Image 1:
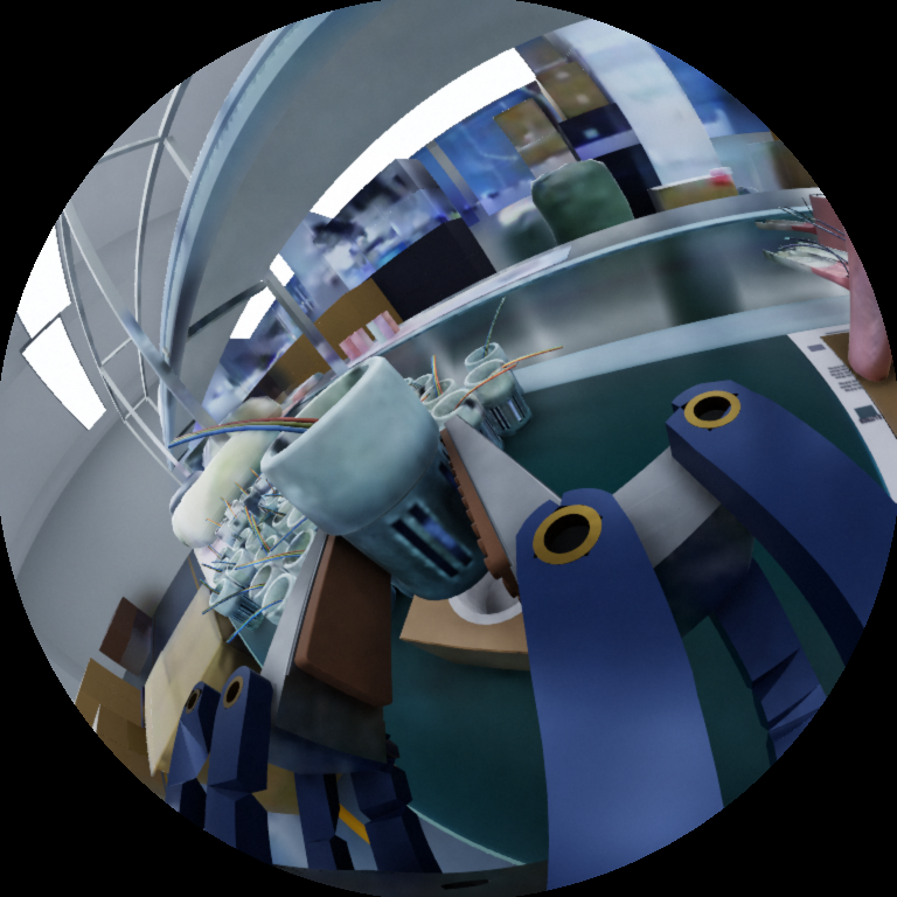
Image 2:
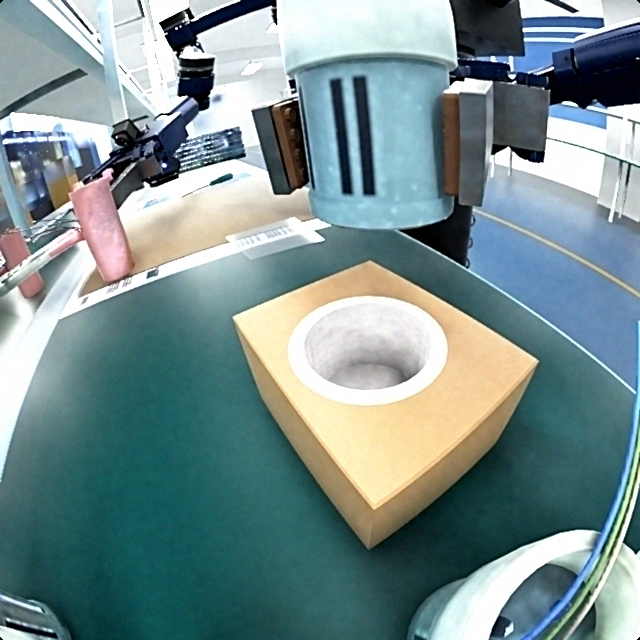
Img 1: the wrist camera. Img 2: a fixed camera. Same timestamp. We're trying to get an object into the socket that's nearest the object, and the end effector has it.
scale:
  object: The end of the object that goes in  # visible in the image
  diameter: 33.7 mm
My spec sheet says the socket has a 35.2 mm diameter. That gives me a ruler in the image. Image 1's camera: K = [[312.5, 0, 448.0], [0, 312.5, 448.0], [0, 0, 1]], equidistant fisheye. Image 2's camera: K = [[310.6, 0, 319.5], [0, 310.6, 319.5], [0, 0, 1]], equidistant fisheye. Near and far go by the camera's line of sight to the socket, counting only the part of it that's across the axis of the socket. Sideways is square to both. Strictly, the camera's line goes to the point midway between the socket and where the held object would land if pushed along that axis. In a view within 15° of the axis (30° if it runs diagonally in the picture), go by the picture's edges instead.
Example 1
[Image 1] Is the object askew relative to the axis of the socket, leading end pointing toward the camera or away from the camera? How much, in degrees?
0 degrees
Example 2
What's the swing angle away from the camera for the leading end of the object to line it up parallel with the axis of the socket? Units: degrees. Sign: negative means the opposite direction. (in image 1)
0
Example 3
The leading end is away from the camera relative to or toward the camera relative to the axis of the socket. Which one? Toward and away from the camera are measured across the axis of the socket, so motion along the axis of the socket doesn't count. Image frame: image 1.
Toward
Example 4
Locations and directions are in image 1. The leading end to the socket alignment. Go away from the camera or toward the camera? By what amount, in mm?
Away, 9.2 mm
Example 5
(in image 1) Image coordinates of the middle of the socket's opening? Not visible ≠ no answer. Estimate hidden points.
(494, 571)
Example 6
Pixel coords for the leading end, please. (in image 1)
(450, 547)
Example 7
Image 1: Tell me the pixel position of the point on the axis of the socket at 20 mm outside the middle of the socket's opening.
(468, 545)
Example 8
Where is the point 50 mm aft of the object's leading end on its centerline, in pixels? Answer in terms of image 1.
(323, 415)
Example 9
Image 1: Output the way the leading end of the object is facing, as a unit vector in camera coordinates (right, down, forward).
[0.53, 0.70, 0.48]
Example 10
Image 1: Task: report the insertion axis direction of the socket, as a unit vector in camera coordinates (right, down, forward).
[0.53, 0.69, 0.49]
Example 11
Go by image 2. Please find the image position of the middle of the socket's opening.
(367, 340)
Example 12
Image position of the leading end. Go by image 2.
(381, 205)
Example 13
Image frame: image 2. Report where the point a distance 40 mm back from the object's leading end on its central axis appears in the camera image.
(367, 37)
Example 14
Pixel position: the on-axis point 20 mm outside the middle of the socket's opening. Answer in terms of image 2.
(365, 275)
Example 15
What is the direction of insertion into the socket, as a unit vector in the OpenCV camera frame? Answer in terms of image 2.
[0.11, 0.79, 0.60]
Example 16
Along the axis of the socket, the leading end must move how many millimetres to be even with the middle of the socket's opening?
33.9 mm
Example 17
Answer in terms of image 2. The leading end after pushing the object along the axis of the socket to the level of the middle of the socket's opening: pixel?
(382, 319)
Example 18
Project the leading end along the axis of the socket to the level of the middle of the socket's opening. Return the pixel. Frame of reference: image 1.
(500, 593)
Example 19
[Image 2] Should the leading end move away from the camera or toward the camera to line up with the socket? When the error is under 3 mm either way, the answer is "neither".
Toward
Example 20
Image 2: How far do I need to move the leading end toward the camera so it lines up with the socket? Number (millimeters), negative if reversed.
9.3
